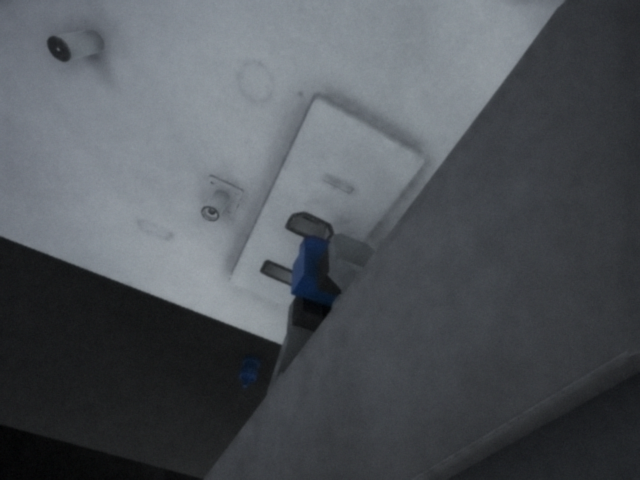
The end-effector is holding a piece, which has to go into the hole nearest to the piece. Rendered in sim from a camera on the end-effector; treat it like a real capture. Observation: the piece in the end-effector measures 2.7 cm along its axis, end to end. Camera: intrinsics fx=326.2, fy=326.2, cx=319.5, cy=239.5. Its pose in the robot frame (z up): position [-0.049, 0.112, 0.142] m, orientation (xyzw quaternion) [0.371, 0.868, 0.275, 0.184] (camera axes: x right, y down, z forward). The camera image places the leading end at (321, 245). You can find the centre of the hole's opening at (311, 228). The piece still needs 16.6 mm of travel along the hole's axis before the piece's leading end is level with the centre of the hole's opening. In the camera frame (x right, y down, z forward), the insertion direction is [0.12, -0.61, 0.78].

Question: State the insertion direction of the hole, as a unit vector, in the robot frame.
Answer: [0.00, 0.00, -1.00]
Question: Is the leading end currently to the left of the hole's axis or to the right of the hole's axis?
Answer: Right
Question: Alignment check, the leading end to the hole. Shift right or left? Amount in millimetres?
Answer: Left, 6 mm
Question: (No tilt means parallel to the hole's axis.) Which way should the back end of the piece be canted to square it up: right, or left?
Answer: It should be canted left.
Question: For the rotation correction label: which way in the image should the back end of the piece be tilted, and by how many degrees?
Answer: Left, 7°
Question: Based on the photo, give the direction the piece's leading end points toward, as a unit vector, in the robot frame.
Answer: [0.05, -0.12, -0.99]
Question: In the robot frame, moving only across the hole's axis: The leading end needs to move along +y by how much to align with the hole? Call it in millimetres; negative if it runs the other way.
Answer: -3
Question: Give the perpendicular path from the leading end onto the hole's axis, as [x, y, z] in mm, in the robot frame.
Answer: [6.8, -3.2, 0.0]
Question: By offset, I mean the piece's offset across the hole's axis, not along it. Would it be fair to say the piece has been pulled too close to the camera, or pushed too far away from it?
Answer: pulled
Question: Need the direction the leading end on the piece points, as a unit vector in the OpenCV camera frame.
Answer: [-0.01, -0.65, 0.76]
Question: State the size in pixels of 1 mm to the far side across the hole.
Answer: 1.6
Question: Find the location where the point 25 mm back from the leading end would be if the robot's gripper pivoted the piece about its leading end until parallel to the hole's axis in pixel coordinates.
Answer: (314, 287)
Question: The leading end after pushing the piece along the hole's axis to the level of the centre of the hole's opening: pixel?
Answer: (325, 224)
